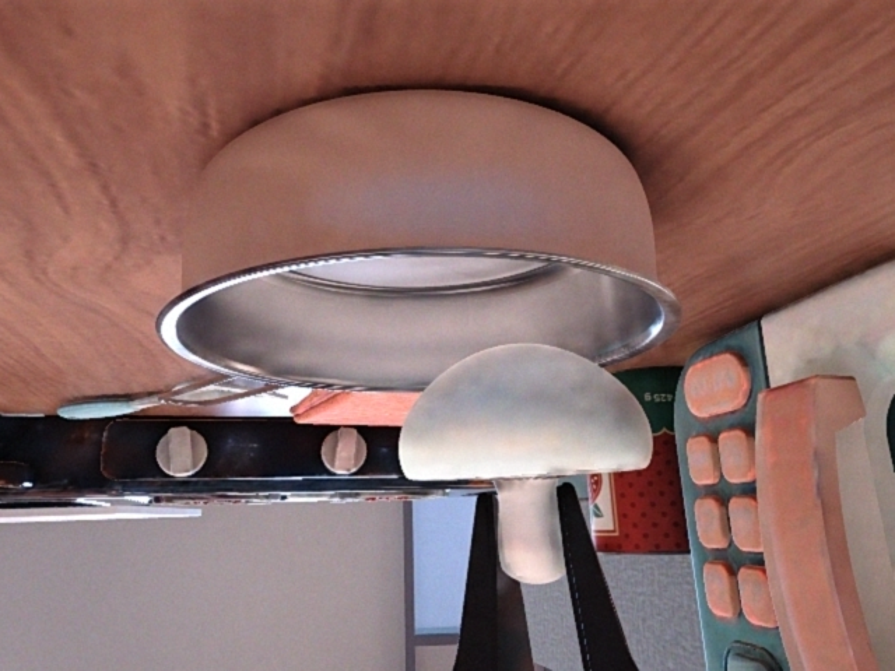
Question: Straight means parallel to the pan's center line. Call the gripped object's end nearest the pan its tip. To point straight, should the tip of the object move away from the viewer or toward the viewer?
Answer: away

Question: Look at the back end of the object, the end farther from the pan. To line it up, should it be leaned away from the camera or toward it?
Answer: Toward it

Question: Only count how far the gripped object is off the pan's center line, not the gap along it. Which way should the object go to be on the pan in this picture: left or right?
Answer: left

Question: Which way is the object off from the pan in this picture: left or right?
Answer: right

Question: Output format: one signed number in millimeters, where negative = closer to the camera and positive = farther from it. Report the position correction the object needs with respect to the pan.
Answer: 7.6
